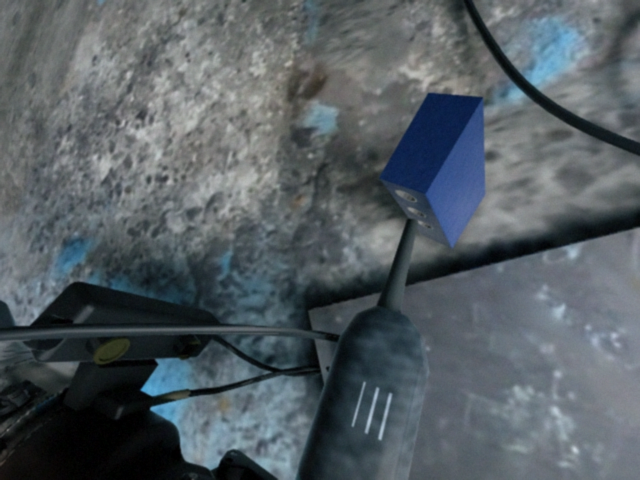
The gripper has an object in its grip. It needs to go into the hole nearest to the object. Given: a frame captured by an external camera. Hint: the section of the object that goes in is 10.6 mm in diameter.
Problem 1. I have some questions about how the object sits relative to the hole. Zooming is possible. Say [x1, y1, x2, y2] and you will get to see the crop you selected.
[350, 190, 450, 290]
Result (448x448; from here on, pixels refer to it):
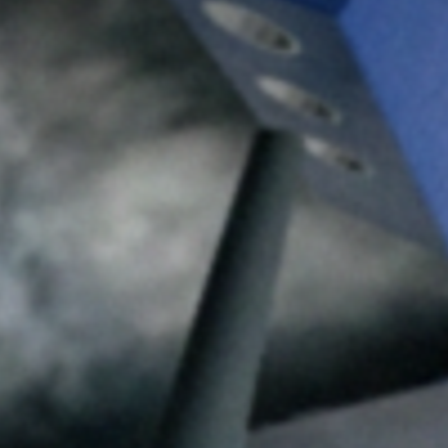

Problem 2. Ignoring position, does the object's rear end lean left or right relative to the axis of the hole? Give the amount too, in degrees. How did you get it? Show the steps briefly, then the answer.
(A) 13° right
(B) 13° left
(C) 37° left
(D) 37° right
Leading end at (279, 141)
30 mm back along its center line: (229, 324)
If it were straight, that would be at (176, 314)
The difference has a component of 49.5 px right
At about 7.19 px/mm, that's 49.5 / 7.19 = 6.9 mm
Its rear end leans asin(6.9 / 30) = 13° that way, so its leading end points left
Answer: A

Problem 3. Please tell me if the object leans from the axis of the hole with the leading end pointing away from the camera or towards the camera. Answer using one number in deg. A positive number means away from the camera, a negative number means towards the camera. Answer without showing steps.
18

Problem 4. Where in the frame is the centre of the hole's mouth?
(297, 99)

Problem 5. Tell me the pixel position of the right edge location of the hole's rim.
(334, 118)

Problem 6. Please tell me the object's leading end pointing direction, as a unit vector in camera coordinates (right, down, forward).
[0.35, -0.88, 0.31]

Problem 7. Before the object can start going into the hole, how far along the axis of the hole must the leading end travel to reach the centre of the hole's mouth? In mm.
5.6 mm

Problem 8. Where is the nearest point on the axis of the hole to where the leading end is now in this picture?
(277, 133)

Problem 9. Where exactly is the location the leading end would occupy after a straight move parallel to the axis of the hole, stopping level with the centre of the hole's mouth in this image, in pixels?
(299, 108)
